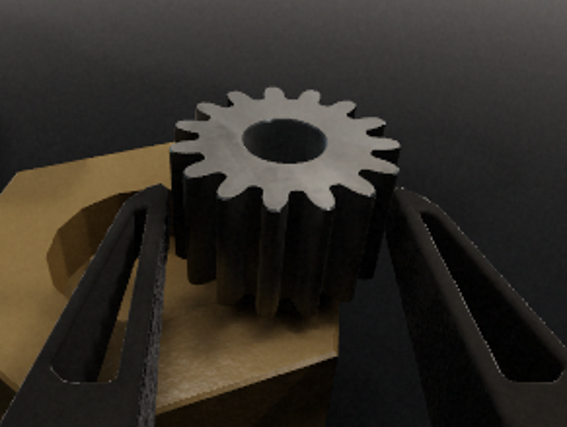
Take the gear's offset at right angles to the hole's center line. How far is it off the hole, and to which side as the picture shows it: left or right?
27 mm to the right
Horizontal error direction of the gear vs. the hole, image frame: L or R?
R
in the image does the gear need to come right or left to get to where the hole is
left
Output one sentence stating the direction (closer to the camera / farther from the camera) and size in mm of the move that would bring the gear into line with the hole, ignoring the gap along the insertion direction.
Move it 6 mm farther from the camera.
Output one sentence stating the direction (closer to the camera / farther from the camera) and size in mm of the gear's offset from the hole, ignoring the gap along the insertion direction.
The gear is 6 mm closer to the camera.
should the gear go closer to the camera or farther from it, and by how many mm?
farther from the camera, 6 mm
